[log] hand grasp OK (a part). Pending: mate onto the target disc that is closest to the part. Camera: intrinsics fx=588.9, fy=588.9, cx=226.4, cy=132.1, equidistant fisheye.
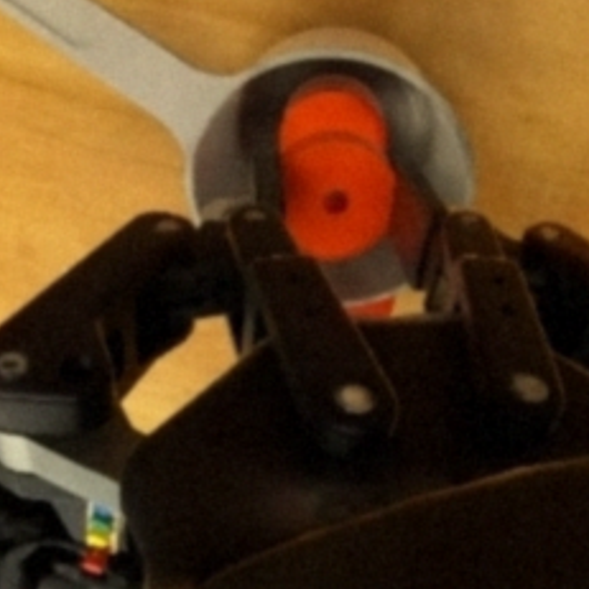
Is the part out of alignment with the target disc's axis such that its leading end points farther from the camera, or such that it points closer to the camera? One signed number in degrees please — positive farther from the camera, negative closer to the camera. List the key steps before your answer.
Leading end at x=330, y=188
10 mm back along its center line: x=334, y=204
If it were straight, that would be at x=328, y=205
The difference has a component of 1.0 px closer to the camera
At about 3.13 px/mm, that's 1.0 / 3.13 = 0.3 mm
Its tail end leans asin(0.3 / 10) = 2° that way, so its leading end points farther from the camera
Answer: +2
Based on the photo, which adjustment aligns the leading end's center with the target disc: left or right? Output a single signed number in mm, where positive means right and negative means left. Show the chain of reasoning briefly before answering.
Leading end at x=330, y=188, target disc at x=332, y=142
Gap along the axis ≈ 34.1 mm
Pushed straight on, it lands at x=334, y=142
Its miss has a component of 1.2 px right
Scale that way ≈ 2.88 px/mm
Offset = 1.2 / 2.88 = 0.4 mm
Answer: -0.4
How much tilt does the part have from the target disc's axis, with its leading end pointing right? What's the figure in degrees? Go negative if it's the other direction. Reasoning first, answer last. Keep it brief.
Leading end at x=330, y=188
10 mm back along its center line: x=334, y=204
If it were straight, that would be at x=328, y=205
The difference has a component of 6.3 px right
At about 3.58 px/mm, that's 6.3 / 3.58 = 1.8 mm
Its tail end leans asin(1.8 / 10) = 10° that way, so its leading end points left
Answer: -10
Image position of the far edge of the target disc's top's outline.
x=328, y=190
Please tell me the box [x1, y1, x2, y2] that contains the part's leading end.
[266, 128, 392, 242]
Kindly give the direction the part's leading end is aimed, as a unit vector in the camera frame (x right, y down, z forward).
[0.02, -0.36, 0.93]
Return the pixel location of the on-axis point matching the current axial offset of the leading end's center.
x=328, y=188
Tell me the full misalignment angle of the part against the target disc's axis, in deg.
10°
